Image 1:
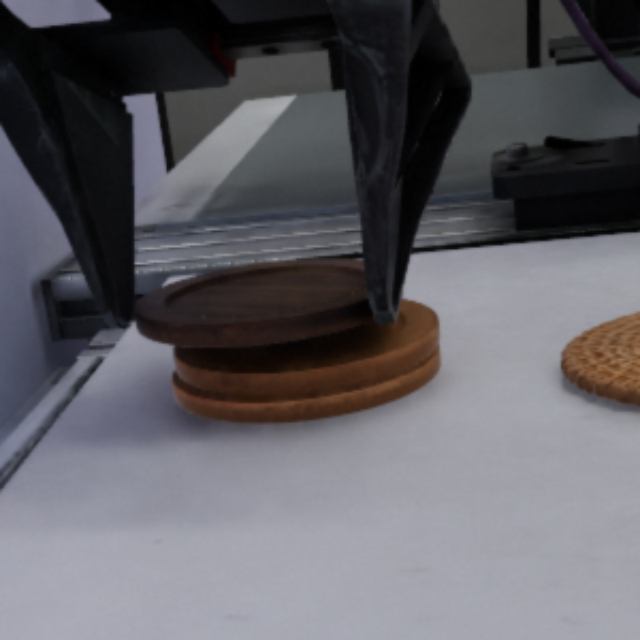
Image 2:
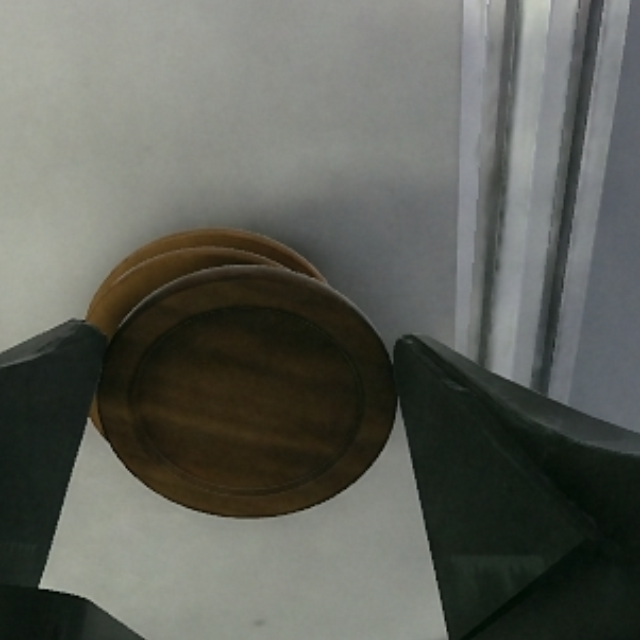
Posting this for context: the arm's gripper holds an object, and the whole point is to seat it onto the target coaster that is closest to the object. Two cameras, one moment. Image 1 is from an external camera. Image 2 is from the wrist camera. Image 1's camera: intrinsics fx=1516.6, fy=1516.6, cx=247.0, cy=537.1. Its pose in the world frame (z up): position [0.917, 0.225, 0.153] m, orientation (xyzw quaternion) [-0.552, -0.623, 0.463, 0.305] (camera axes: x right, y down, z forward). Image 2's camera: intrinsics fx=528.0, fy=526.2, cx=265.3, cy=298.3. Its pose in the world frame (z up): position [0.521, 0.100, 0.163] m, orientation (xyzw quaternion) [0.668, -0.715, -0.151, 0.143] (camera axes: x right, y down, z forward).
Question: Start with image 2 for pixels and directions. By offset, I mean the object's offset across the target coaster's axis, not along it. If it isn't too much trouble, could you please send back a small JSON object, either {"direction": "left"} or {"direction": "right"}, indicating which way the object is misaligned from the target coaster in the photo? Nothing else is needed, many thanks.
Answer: {"direction": "right"}
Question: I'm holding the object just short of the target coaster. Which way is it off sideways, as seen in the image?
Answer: Right.
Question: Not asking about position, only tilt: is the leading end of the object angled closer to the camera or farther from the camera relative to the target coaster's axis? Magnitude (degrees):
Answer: 1° closer
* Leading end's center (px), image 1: (269,311)
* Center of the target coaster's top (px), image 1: (304,331)
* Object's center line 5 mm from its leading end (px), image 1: (267,296)
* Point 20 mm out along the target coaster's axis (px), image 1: (297,273)
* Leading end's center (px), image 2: (247,397)
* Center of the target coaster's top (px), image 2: (214,384)
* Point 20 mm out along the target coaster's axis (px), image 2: (208,422)
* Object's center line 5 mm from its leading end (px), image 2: (247,406)
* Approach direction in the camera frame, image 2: [0.00, -0.41, 0.91]
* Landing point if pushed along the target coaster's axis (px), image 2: (248,383)
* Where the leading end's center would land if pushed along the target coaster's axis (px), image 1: (272,333)
